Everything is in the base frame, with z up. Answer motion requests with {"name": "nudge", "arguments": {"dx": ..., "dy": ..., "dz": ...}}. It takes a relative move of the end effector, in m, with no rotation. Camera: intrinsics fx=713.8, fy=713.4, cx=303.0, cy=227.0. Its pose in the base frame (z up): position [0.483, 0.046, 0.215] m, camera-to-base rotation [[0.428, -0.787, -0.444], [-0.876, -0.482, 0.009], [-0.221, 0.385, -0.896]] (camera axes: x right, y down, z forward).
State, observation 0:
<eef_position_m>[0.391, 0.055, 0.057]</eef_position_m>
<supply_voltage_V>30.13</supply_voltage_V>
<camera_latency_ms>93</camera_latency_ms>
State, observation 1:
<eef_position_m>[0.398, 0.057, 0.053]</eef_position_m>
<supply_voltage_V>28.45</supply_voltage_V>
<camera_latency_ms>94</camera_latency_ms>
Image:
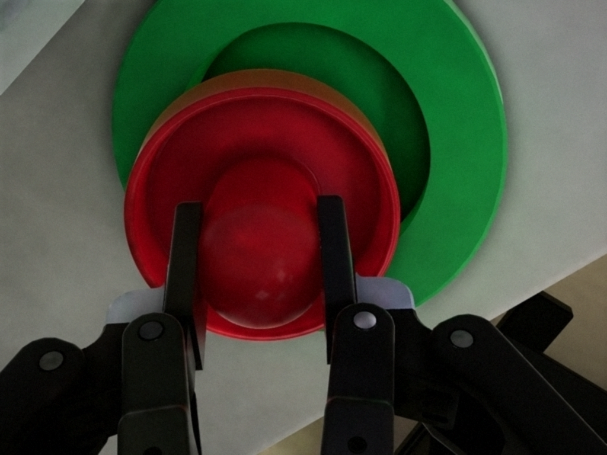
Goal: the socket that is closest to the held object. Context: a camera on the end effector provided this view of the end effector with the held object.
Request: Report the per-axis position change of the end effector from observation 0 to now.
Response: [0.007, 0.002, -0.004]
